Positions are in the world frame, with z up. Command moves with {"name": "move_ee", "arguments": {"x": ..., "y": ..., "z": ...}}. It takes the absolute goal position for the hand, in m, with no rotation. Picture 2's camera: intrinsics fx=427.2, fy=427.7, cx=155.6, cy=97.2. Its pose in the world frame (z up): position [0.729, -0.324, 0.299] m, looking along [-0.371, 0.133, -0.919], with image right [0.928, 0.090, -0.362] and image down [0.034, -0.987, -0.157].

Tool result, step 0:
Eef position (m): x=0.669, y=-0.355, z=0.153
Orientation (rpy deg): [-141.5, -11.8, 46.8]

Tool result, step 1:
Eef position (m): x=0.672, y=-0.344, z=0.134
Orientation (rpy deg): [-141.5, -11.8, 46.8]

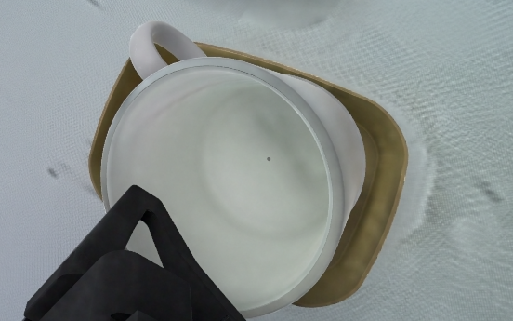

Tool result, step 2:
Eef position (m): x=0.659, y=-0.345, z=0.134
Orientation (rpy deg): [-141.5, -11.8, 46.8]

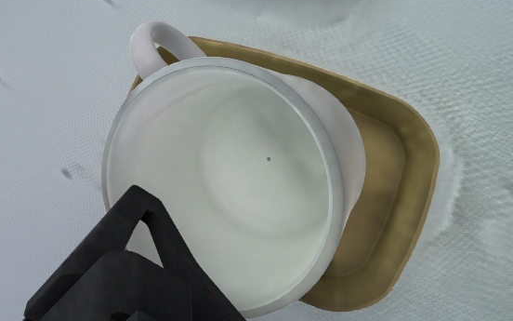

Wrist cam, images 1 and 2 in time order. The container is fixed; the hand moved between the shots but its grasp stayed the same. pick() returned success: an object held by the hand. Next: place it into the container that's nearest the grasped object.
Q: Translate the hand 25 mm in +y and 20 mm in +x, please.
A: {"name": "move_ee", "arguments": {"x": 0.679, "y": -0.320, "z": 0.134}}
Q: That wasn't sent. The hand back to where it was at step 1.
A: {"name": "move_ee", "arguments": {"x": 0.672, "y": -0.344, "z": 0.134}}
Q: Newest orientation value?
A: [-141.5, -11.8, 46.8]
